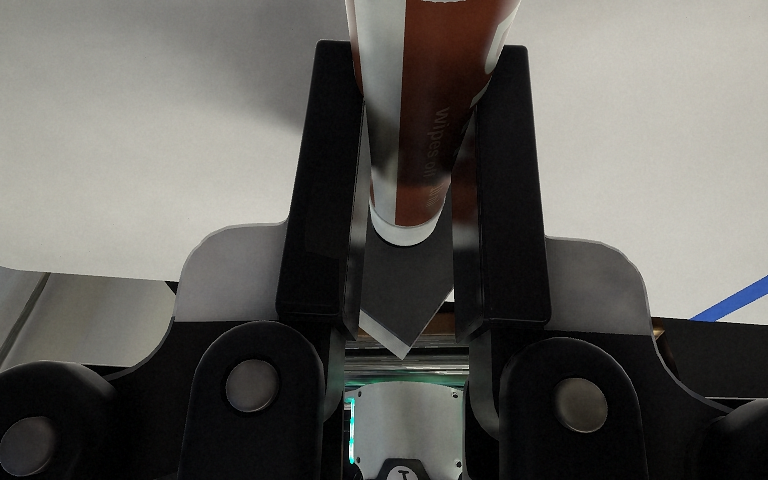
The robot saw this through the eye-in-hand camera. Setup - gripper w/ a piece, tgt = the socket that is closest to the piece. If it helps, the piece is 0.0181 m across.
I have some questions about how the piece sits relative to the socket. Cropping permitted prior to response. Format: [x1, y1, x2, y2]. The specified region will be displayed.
[170, 0, 530, 360]
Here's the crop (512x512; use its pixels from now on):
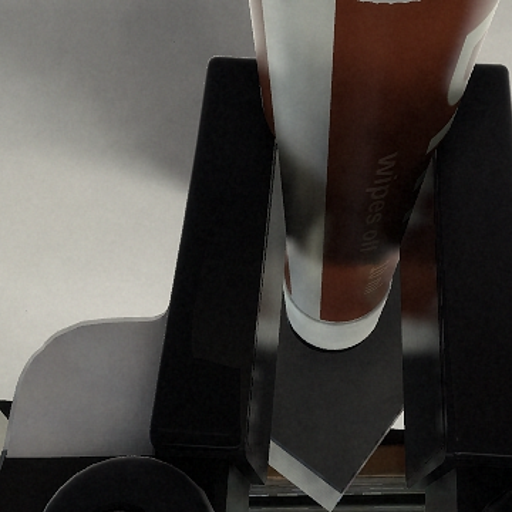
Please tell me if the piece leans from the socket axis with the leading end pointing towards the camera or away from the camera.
away
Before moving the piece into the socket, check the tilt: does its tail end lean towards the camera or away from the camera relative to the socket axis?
towards
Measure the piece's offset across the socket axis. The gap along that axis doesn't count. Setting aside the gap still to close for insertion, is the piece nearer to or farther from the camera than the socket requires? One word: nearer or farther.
nearer
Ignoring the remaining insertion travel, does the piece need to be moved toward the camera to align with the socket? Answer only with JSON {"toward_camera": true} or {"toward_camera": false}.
{"toward_camera": false}
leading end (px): [333, 304]
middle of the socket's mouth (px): [331, 310]
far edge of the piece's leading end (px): [338, 260]
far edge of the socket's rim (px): [335, 270]
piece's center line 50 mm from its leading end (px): [349, 167]
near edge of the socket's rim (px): [326, 353]
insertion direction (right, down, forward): [0.00, 0.34, 0.94]
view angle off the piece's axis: 17 deg
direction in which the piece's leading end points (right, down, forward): [0.01, 0.24, 0.97]
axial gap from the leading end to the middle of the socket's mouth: 12 mm
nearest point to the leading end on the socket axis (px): [333, 287]
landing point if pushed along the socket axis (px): [330, 326]
